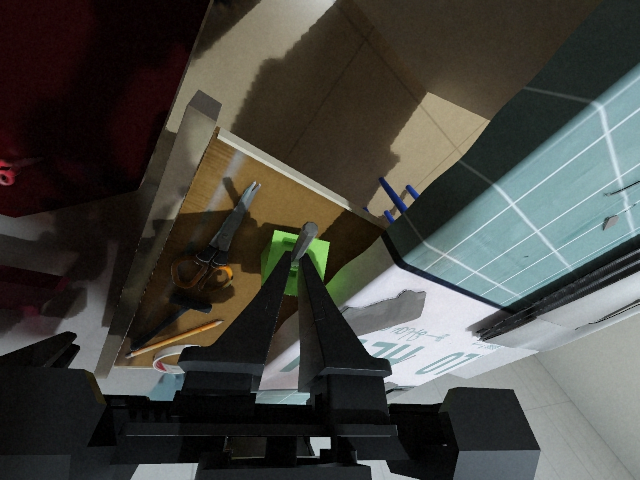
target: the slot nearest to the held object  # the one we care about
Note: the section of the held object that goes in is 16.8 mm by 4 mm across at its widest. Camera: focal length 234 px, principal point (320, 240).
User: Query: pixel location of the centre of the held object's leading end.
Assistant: (290, 266)
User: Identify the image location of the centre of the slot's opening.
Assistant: (286, 271)
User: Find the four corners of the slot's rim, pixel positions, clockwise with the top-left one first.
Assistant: (276, 265), (298, 269), (297, 278), (274, 273)
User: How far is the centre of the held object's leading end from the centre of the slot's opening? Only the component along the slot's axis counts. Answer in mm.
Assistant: Can't tell exactly from nearly end-on: probably 30 to 53 mm. A side view would settle it.
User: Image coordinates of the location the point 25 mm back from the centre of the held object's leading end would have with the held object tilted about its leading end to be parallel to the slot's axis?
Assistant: (293, 262)
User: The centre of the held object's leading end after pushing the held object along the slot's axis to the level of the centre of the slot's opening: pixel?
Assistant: (287, 271)
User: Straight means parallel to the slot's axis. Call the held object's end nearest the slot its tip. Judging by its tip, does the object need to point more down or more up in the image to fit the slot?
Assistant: up
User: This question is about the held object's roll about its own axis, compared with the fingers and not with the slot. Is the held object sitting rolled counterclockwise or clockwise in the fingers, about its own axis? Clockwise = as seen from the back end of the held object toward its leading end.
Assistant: counterclockwise
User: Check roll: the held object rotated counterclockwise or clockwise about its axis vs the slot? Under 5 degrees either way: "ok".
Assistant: counterclockwise
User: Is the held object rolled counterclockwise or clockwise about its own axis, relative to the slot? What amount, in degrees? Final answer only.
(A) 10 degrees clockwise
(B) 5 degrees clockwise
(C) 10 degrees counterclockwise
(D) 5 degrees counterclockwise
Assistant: C
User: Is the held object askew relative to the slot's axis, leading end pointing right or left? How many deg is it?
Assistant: 1 degree left
